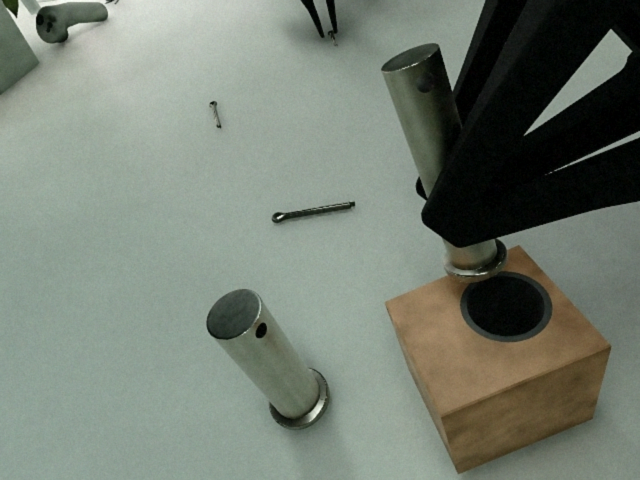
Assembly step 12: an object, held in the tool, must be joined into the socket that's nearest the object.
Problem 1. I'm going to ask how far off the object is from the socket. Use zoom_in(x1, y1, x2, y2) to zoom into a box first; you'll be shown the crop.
zoom_in(250, 50, 640, 440)
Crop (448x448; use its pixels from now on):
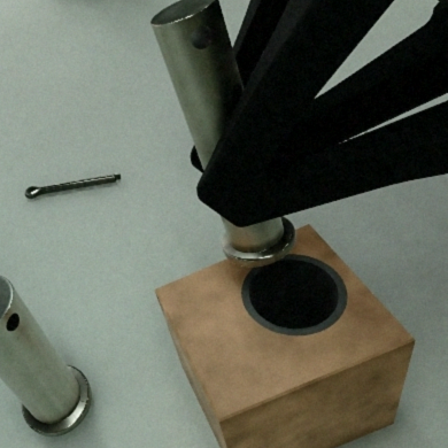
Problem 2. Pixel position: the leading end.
(258, 242)
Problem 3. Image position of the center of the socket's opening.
(292, 292)
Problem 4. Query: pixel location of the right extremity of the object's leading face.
(296, 236)
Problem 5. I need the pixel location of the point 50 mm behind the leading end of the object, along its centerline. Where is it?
(201, 67)
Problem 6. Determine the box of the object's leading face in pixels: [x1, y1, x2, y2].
[223, 219, 296, 268]
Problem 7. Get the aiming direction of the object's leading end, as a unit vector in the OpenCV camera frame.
[0.41, 0.76, 0.51]
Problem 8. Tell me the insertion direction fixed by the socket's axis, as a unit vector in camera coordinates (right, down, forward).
[0.31, 0.67, 0.67]
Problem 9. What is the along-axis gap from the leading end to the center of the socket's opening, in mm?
13 mm
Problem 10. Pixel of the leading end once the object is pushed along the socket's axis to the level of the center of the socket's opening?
(262, 272)
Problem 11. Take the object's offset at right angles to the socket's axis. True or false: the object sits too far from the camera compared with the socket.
True
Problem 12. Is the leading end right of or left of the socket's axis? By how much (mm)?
Left, 7 mm
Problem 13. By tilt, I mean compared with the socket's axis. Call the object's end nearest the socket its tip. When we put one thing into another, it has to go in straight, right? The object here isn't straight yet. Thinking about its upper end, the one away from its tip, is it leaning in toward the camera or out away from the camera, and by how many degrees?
Out away from the camera, 9 degrees.
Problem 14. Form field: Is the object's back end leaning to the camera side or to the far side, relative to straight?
The back end leans 9° to the far side.
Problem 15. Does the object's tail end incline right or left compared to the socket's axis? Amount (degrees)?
Left, 9 degrees
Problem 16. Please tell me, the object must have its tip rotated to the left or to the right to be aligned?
To the left.
